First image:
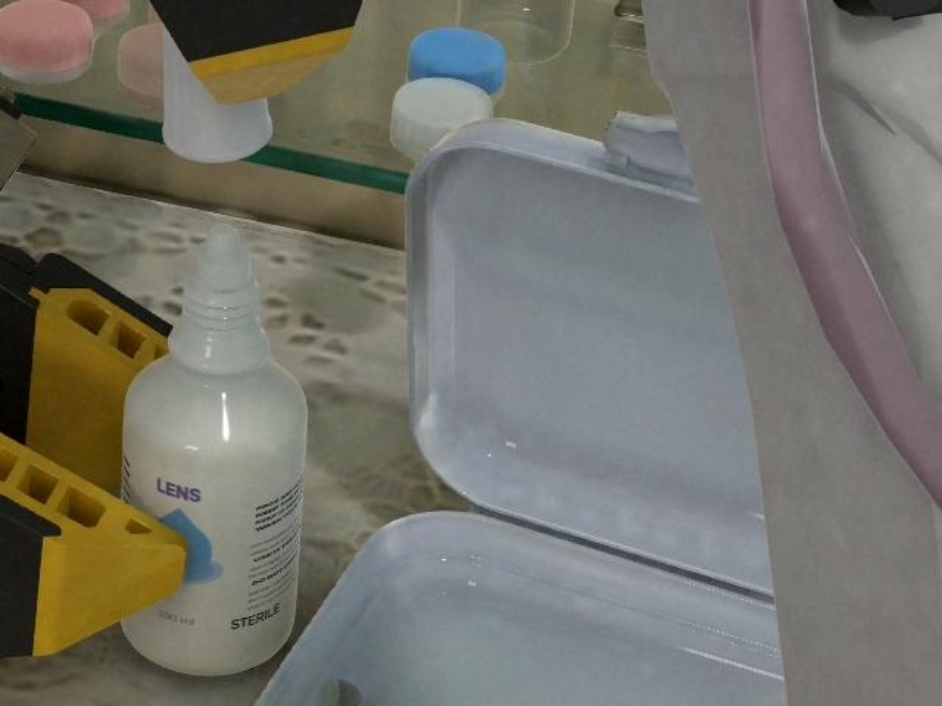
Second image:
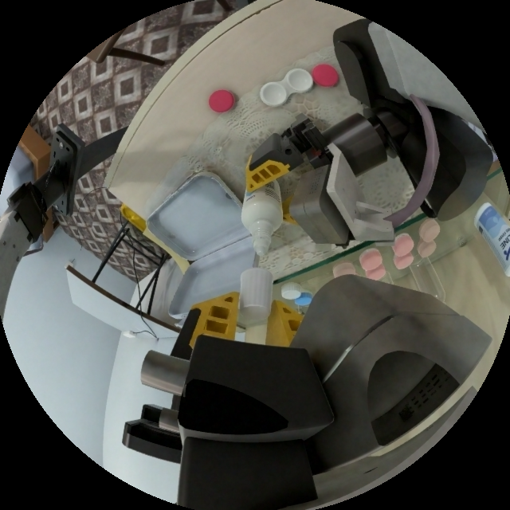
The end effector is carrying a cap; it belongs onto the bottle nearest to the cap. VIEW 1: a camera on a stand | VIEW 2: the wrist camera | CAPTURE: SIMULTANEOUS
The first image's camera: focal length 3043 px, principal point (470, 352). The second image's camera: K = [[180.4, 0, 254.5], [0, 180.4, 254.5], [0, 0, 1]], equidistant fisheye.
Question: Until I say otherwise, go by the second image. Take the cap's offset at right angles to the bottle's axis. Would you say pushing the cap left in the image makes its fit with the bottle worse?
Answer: Yes

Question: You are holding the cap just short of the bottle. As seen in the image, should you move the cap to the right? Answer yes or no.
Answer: Yes

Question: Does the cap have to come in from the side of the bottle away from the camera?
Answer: No

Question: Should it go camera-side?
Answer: No.

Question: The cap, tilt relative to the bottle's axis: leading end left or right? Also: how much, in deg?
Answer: 0°

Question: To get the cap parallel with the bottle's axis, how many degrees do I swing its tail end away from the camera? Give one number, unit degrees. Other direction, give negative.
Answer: +6

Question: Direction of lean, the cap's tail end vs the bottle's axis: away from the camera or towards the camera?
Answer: towards

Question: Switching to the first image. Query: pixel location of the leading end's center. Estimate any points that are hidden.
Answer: (217, 133)

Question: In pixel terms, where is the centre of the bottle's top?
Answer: (223, 228)

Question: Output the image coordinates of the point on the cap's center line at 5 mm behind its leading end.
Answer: (216, 114)

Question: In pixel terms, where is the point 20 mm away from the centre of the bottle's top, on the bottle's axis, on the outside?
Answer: (226, 154)

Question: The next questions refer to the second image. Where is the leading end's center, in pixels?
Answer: (257, 278)

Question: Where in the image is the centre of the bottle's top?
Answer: (260, 254)

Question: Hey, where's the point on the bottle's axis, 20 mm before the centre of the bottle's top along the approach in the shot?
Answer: (260, 273)

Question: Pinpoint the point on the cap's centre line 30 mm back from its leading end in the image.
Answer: (255, 313)

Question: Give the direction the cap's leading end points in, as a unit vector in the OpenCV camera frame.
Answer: [0.05, -0.68, 0.73]

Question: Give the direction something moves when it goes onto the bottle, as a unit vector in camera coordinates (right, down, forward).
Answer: [0.06, -0.75, 0.66]

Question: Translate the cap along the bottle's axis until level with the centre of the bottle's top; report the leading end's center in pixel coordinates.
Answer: (258, 251)

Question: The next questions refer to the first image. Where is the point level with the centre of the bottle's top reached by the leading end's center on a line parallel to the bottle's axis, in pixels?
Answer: (214, 236)
